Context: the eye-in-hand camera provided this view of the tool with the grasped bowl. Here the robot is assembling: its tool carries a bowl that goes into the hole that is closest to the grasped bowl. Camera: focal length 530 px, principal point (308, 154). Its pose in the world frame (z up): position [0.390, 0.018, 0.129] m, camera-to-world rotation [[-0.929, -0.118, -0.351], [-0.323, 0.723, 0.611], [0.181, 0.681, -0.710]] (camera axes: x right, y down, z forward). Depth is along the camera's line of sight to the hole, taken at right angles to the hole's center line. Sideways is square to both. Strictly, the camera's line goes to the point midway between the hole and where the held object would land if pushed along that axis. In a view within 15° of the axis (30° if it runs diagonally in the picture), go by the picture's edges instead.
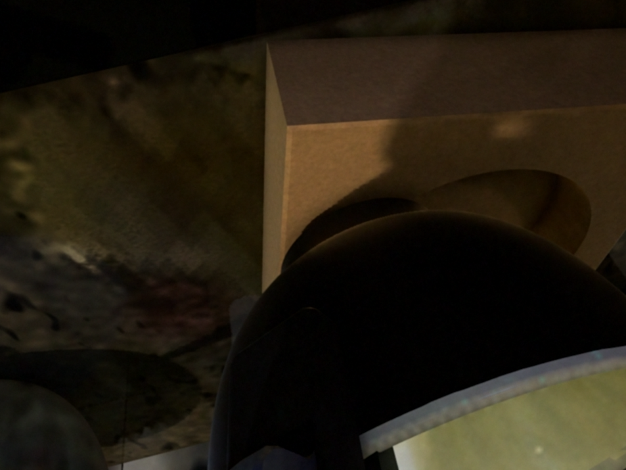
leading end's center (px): (361, 256)
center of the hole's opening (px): (464, 261)
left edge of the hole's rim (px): (344, 304)
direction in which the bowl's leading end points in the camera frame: [-0.27, -0.65, 0.72]
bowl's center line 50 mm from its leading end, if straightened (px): (413, 425)
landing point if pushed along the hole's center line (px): (357, 246)
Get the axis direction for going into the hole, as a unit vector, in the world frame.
[0.00, 0.00, -1.00]
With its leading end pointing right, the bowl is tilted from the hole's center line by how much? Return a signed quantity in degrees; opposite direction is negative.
-5
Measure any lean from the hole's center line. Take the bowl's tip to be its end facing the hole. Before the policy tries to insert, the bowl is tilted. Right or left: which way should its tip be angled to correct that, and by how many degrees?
Right, 5 degrees
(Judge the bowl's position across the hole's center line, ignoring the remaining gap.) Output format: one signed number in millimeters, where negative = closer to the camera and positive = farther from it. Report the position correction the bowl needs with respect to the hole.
31
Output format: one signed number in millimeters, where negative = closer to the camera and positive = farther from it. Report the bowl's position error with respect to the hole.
-31
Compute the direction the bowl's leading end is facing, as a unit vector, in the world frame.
[0.07, 0.06, -1.00]
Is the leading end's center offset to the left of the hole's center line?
yes
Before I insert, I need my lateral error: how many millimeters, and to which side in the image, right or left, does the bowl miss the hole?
31 mm, left
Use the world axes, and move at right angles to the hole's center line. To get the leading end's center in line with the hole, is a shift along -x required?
yes
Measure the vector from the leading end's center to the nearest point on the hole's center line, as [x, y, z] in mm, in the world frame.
[-43.7, 4.6, 0.0]
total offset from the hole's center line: 44 mm
